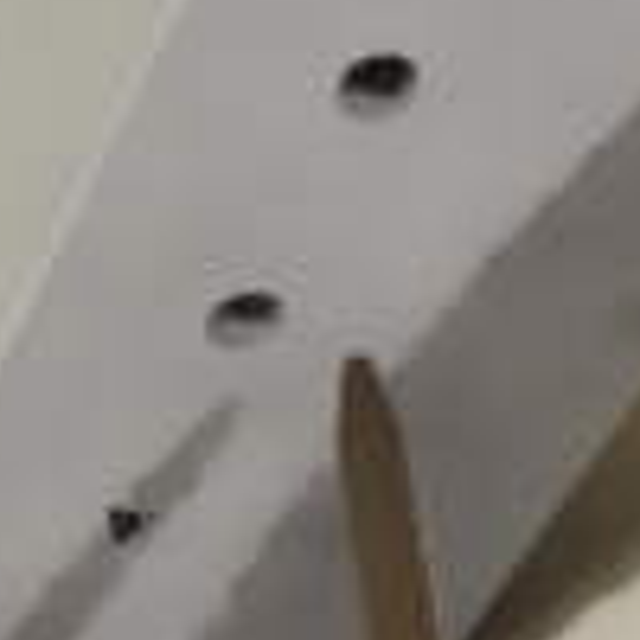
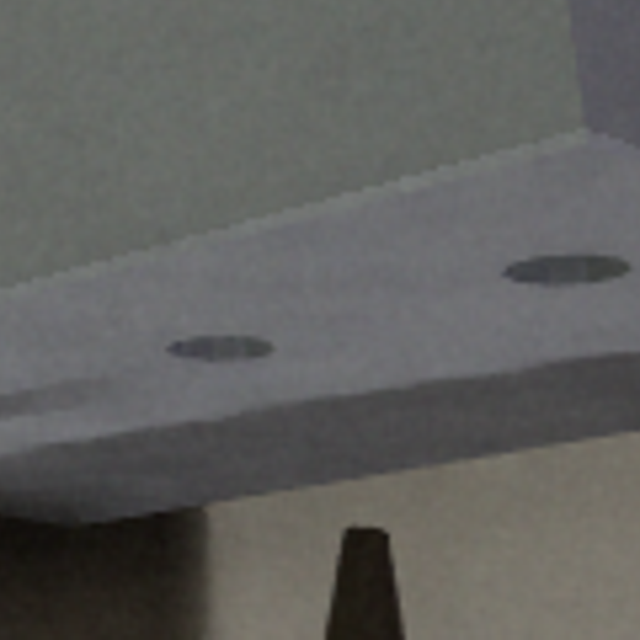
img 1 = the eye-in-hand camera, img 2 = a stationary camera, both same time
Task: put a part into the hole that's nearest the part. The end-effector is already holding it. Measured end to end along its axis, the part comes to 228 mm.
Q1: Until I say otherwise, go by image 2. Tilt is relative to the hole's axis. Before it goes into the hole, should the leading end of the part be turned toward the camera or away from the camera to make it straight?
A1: toward
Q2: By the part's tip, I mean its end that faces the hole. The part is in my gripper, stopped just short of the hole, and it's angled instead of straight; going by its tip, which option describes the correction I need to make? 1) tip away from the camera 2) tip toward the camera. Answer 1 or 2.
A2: 2
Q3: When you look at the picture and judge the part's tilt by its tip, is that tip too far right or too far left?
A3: The tip is too far right.
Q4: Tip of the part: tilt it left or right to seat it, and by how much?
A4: Left by 6°
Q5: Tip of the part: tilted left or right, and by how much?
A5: Right by 6°
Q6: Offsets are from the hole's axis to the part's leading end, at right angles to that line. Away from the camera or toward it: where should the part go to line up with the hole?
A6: Away from it
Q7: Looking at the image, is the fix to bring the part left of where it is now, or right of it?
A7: The fix is to bring it left.
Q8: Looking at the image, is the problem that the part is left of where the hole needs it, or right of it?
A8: It's right of it.
